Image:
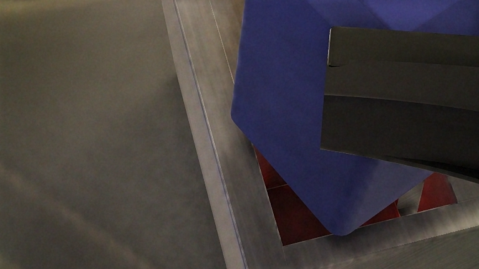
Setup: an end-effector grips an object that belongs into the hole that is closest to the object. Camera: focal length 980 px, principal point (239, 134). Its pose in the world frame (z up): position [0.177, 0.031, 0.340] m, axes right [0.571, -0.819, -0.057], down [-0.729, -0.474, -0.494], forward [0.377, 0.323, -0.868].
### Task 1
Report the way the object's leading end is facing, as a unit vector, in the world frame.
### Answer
[-0.07, 0.11, -0.99]
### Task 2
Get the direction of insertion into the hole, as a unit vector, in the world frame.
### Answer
[0.00, 0.00, -1.00]
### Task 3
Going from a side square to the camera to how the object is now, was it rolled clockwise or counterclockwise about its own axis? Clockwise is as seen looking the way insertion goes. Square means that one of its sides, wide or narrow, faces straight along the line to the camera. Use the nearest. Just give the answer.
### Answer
clockwise
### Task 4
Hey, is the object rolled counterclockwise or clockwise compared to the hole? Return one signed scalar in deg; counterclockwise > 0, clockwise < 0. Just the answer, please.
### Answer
24
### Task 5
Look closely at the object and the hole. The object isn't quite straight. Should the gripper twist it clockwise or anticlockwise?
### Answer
clockwise
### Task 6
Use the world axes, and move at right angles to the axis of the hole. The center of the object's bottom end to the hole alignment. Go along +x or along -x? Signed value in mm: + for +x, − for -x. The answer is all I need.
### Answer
0
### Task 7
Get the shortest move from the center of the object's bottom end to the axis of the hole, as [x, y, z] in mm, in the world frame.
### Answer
[0.2, 0.2, 0.0]
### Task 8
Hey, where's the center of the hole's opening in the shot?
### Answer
(342, 144)
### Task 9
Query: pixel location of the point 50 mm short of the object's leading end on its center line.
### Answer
(383, 14)
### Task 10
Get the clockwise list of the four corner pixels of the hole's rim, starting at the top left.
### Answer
(236, 90), (397, 52), (457, 202), (282, 246)
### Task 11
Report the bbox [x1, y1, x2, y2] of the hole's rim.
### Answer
[236, 52, 457, 246]
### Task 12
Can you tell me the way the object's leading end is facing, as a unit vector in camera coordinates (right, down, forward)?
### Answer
[-0.07, 0.49, 0.87]
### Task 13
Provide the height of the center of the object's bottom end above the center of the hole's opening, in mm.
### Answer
7 mm
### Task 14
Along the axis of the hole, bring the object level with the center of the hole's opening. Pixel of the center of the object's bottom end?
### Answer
(342, 145)
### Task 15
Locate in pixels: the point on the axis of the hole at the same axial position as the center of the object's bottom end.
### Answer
(343, 130)
